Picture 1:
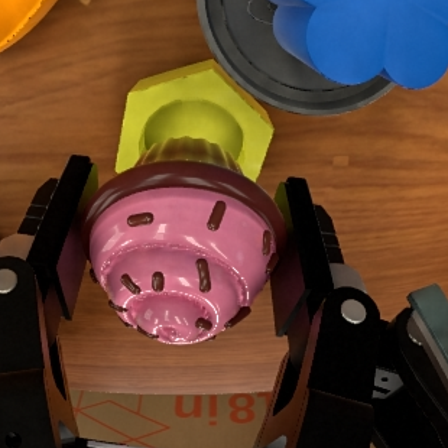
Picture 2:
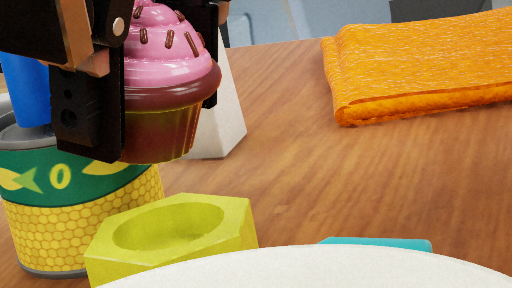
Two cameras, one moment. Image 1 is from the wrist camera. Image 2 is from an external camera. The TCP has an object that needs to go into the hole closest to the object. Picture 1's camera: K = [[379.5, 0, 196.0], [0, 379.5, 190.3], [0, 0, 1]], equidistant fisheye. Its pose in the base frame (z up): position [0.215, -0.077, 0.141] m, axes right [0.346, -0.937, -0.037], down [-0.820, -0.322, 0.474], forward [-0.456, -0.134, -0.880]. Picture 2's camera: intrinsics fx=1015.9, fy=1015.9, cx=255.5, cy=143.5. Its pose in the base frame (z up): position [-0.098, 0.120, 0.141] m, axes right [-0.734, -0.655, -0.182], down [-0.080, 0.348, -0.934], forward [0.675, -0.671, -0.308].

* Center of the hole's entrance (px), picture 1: [191, 150]
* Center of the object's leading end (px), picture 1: [187, 181]
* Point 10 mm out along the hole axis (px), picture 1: [190, 161]
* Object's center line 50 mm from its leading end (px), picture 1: [176, 333]
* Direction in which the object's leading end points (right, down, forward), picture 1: [0.03, -0.66, 0.75]
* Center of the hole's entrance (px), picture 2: [168, 225]
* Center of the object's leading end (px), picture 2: [144, 146]
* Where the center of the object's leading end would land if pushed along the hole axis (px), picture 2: [162, 225]
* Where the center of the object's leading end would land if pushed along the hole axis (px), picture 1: [192, 144]
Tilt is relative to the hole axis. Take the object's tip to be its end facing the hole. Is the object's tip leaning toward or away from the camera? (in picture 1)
It's leaning toward the camera.
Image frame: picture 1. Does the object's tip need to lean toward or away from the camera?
It needs to lean away from the camera.
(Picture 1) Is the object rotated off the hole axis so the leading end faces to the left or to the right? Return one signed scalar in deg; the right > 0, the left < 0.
-2
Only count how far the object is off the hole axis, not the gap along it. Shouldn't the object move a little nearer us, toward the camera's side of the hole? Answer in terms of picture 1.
No
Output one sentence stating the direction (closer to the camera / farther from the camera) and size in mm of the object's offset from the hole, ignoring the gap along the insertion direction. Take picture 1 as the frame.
The object is 2 mm closer to the camera.
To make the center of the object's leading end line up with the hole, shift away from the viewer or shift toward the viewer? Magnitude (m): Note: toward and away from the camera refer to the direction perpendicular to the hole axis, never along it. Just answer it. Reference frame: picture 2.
Toward, 0.001 m
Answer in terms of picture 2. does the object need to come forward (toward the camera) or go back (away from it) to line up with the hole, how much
forward, 1 mm
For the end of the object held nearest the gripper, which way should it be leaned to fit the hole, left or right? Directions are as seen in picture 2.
left
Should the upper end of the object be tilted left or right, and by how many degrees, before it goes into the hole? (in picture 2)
Left, 11 degrees
